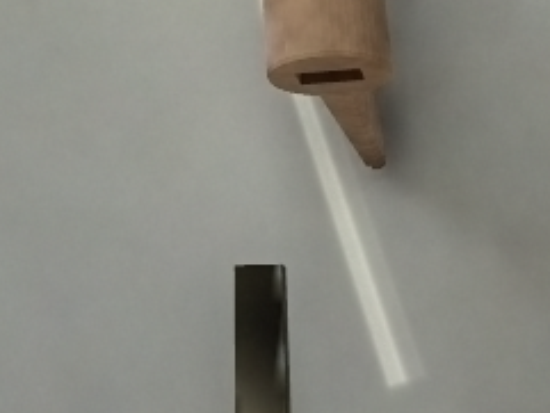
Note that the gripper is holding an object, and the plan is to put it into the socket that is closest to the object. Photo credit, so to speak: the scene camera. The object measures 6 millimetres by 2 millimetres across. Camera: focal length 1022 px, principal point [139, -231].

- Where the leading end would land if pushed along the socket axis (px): [251, 72]

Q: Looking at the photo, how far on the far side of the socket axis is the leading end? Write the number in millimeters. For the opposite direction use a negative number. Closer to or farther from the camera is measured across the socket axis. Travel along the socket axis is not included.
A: -2.5

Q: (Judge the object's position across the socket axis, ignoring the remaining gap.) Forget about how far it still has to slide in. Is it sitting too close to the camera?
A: Yes
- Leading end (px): [260, 266]

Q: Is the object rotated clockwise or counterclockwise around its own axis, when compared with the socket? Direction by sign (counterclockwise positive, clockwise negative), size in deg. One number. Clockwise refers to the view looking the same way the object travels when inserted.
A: +1
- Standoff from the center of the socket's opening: 23.5 mm
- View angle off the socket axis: 72 degrees

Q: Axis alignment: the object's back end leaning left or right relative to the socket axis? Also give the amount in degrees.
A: 1 degree left
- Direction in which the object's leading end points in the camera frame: [0.05, -0.80, 0.60]
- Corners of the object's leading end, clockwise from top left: [233, 265], [282, 264], [286, 267], [237, 268]
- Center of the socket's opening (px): [330, 76]

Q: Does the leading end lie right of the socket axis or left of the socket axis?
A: Left

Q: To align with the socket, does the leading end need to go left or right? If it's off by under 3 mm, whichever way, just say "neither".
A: Right
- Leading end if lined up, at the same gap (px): [346, 269]
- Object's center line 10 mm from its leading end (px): [262, 361]
